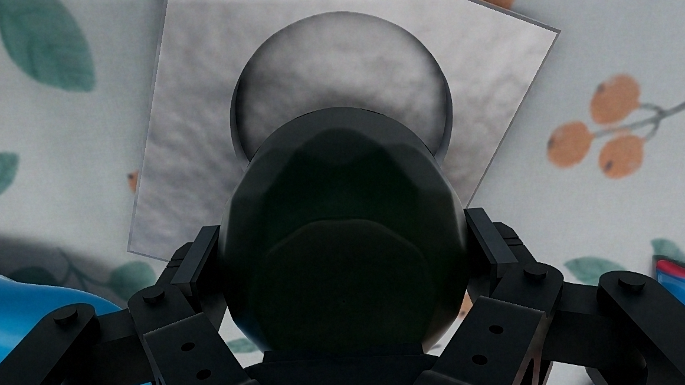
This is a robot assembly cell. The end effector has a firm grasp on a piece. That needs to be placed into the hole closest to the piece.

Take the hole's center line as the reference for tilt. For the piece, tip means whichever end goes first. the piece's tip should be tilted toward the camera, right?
yes

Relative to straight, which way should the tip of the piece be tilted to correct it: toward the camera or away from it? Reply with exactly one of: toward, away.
toward

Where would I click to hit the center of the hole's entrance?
(341, 130)

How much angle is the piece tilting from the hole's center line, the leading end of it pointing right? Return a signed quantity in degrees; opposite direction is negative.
1

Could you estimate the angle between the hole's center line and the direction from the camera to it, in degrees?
20°

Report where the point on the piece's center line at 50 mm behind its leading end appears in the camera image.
(342, 270)

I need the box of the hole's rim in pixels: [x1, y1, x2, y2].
[229, 12, 452, 225]

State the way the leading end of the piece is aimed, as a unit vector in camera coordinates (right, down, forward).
[0.03, -0.32, 0.95]

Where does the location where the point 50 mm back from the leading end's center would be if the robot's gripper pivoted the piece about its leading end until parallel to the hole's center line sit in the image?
(345, 299)

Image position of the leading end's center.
(342, 213)

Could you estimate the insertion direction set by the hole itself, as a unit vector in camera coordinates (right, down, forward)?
[0.01, -0.49, 0.87]

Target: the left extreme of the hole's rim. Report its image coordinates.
(230, 135)

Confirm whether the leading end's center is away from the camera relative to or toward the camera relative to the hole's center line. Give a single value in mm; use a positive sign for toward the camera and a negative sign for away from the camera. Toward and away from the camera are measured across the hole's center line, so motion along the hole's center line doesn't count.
-29

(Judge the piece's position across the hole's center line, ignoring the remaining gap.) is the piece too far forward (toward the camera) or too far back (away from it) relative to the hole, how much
too far back, 29 mm

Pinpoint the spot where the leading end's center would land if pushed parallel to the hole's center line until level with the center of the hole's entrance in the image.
(342, 201)
